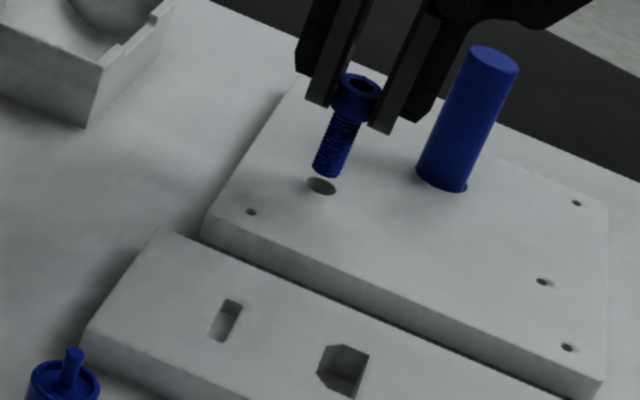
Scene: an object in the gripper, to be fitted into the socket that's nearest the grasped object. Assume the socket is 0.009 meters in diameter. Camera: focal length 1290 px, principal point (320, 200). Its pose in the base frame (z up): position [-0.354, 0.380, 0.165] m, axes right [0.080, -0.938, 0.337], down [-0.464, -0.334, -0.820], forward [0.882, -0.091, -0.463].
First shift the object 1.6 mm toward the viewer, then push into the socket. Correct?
No. That move goes the wrong way. Move the object 1.6 mm away from the viewer. Then slide it straight in.
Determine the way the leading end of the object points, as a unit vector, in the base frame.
[0.03, 0.01, -1.00]
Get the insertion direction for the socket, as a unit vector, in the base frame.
[0.00, 0.00, -1.00]
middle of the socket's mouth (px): (320, 185)
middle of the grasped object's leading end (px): (325, 170)
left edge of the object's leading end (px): (311, 164)
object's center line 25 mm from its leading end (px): (357, 95)
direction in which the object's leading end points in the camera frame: [-0.34, 0.80, 0.49]
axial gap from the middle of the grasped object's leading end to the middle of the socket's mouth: 5.8 mm
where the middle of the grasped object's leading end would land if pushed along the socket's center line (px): (318, 187)
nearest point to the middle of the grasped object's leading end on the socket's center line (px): (327, 168)
